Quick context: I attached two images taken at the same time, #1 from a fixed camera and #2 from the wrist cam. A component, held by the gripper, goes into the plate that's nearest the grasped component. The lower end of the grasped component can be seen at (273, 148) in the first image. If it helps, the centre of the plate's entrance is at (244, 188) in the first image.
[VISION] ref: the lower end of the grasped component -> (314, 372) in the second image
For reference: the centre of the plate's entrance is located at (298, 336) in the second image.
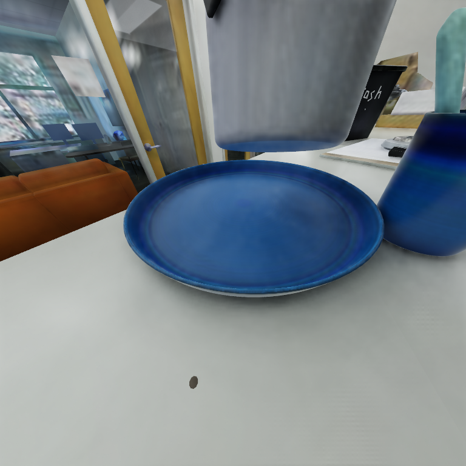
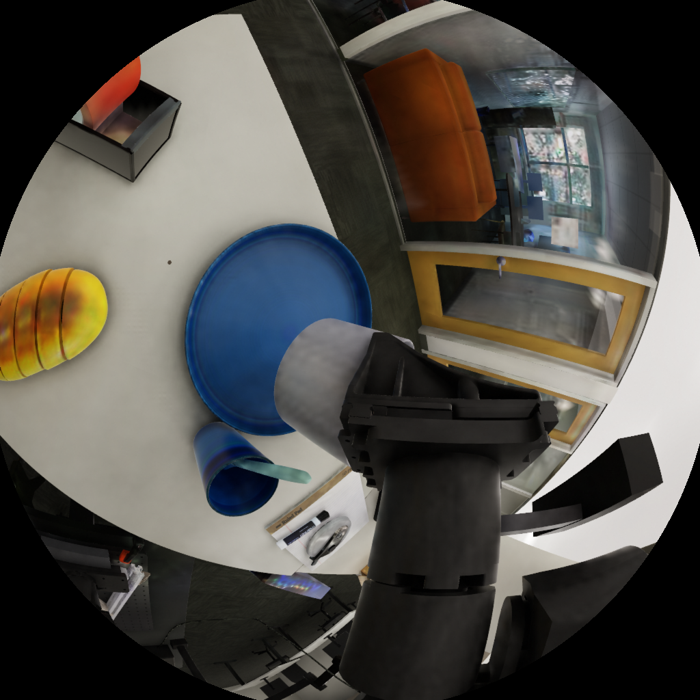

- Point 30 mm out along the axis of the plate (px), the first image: (244, 160)
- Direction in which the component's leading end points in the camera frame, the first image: [-0.01, 0.89, 0.45]
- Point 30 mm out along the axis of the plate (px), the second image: (314, 342)
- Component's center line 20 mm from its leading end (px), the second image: (329, 380)
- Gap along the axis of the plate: 38.3 mm
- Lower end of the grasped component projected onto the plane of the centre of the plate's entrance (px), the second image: (293, 362)
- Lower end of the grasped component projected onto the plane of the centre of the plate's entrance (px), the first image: (268, 186)
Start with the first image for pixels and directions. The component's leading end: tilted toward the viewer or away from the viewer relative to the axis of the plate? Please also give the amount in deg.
Toward, 15 degrees
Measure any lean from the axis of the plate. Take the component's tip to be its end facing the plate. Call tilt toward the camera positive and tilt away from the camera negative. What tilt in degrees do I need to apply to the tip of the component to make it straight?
-15°
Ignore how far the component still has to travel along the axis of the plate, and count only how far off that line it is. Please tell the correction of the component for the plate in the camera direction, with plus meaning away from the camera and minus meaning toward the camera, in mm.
-8.5 mm
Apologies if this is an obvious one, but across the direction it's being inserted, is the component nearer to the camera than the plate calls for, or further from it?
further
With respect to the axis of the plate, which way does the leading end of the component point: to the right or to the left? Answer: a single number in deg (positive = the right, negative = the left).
-1
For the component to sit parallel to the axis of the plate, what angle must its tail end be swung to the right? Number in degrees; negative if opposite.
-1
